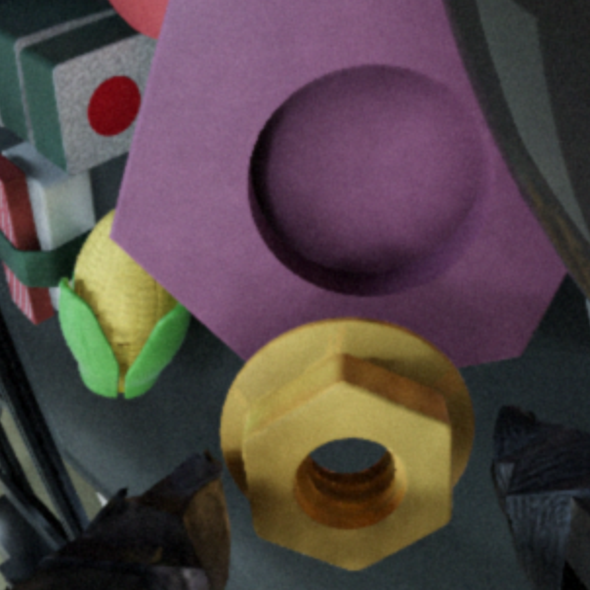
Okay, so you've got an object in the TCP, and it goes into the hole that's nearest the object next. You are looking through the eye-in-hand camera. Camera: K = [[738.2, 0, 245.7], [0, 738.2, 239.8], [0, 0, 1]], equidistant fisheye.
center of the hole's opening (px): (373, 188)
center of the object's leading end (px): (347, 432)
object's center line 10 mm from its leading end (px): (349, 472)
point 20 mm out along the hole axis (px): (388, 251)
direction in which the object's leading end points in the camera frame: [0.10, -0.27, 0.96]
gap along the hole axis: 22.5 mm
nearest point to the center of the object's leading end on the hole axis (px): (390, 261)
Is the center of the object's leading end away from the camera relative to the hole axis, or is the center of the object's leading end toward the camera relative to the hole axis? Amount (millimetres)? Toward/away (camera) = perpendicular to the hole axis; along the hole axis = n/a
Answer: 25.4 mm away
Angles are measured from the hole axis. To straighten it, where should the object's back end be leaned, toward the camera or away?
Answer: It should be leaned away from the camera.
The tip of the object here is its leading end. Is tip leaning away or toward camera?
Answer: away
